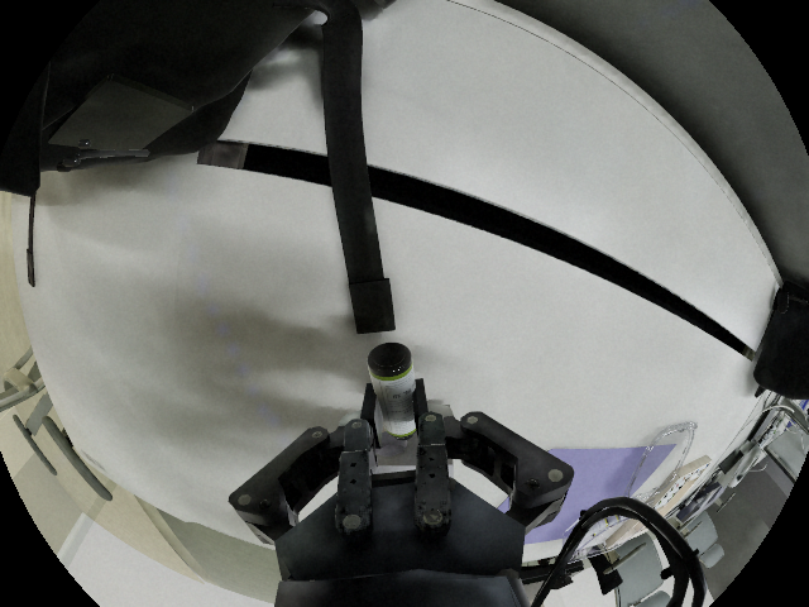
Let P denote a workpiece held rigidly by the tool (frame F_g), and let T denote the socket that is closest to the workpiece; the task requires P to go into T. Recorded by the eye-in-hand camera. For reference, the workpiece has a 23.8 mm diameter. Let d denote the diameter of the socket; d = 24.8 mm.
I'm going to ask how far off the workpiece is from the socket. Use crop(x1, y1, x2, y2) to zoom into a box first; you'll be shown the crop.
crop(320, 290, 520, 490)
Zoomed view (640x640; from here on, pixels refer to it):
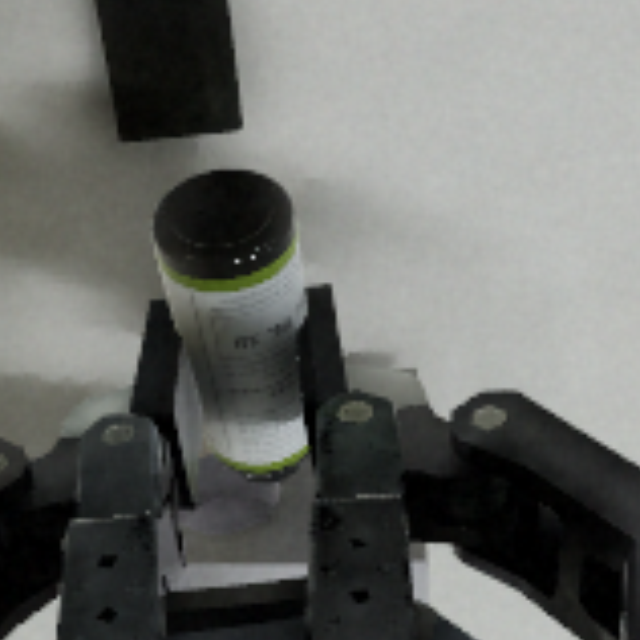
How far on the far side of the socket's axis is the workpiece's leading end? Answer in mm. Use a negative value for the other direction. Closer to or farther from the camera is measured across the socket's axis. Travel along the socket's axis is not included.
0.3
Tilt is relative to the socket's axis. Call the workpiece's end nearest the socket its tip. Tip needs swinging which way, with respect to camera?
Toward the camera.
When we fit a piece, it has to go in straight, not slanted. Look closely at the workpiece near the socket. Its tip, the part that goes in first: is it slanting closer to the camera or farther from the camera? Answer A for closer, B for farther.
B
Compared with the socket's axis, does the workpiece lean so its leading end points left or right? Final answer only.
Right
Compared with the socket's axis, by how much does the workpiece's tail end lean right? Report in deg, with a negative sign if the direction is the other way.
-2
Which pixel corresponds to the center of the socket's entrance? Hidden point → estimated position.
x=223, y=491
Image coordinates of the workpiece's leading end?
x=267, y=452
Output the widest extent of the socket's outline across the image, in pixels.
114 px
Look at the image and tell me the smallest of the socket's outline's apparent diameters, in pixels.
81 px
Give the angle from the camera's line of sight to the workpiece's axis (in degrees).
35 degrees
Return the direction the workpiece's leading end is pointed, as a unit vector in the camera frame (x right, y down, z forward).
[0.11, 0.85, 0.52]
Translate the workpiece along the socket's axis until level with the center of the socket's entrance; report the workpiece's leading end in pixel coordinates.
x=272, y=481
